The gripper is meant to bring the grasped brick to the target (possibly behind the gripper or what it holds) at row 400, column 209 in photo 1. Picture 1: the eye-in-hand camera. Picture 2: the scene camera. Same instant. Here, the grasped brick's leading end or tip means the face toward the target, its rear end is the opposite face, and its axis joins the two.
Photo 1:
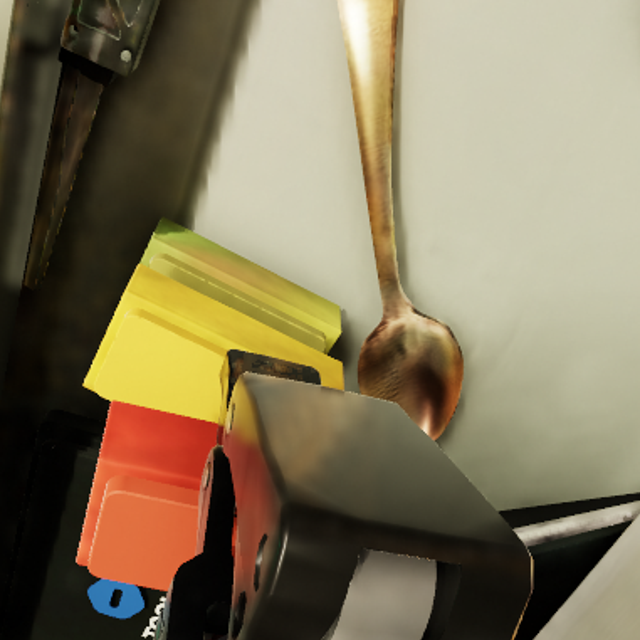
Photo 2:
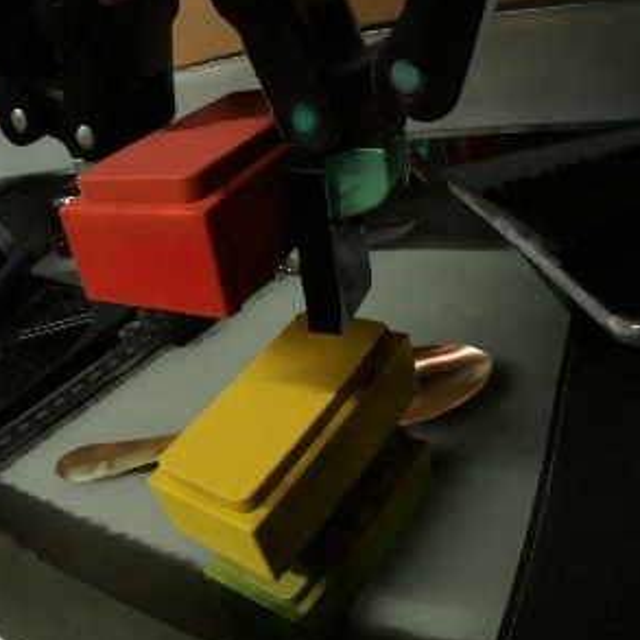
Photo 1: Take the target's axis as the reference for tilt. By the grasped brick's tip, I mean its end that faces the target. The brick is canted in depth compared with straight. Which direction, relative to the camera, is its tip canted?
Toward the camera
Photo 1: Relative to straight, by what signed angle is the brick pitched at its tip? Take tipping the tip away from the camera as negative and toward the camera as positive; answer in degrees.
+6°
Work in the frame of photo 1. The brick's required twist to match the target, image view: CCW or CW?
CW
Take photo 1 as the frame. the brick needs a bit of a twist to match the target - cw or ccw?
cw
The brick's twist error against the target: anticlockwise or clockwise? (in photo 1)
The twist error is anticlockwise.
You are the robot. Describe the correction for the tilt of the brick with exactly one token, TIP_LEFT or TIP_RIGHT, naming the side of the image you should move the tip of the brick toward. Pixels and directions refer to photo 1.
TIP_RIGHT
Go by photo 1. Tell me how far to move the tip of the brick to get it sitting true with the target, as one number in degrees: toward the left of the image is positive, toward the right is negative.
-5°
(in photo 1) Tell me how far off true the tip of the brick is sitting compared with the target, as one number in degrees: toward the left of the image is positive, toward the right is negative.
5°
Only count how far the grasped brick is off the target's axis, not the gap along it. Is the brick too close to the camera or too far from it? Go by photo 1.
Too close
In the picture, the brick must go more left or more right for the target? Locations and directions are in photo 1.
More left
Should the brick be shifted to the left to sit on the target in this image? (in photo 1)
Yes
